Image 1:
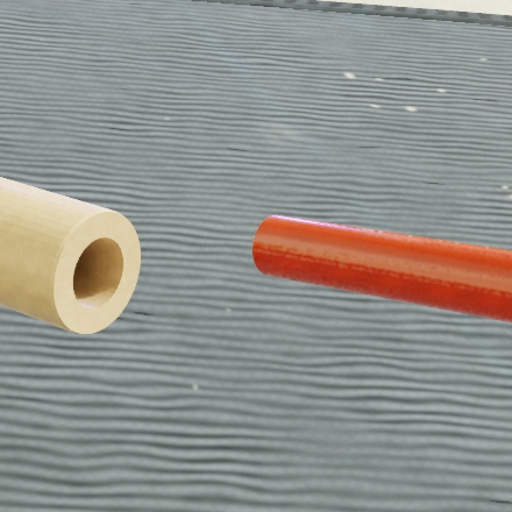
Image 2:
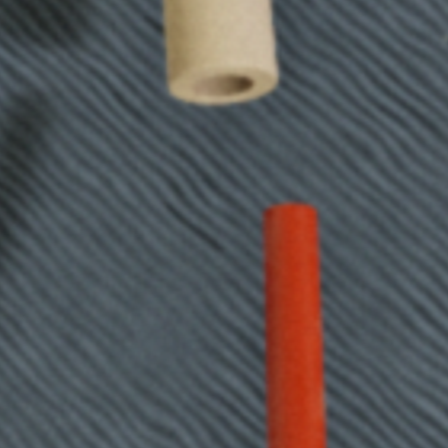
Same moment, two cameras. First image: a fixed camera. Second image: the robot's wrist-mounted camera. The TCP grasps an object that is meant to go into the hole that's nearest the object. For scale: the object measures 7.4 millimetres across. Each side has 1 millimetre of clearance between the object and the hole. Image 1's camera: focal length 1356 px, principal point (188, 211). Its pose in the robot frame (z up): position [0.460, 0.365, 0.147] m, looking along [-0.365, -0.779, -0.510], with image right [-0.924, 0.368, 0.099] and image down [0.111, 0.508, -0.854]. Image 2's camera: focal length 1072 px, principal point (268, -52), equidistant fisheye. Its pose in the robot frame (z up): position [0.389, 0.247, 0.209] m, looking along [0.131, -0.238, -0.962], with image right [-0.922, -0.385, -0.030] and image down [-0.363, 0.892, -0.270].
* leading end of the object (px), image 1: (272, 245)
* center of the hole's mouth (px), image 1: (98, 273)
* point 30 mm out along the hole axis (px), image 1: (289, 337)
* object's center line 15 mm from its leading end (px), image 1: (372, 262)
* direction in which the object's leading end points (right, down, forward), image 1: [-0.71, -0.11, 0.70]
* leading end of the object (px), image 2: (290, 212)
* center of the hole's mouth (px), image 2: (223, 85)
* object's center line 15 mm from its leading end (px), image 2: (293, 317)
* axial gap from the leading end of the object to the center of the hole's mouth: 22 mm
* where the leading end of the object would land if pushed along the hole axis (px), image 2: (275, 65)
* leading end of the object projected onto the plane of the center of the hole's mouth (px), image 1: (137, 206)
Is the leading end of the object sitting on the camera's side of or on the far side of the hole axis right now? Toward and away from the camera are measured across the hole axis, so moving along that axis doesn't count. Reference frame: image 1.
far side
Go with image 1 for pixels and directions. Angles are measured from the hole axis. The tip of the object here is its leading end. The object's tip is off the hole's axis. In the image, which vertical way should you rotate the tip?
Up
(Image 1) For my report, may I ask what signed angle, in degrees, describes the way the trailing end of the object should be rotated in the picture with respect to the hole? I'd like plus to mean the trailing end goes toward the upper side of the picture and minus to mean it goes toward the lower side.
-5°
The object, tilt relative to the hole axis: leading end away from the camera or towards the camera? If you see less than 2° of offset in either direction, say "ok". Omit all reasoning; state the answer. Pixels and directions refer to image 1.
away
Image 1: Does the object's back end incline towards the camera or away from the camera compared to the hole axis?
towards
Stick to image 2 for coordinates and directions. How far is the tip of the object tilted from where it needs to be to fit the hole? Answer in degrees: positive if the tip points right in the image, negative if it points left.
+4°
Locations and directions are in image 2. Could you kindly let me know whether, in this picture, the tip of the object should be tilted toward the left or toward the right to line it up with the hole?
The tip should be tilted toward the left.
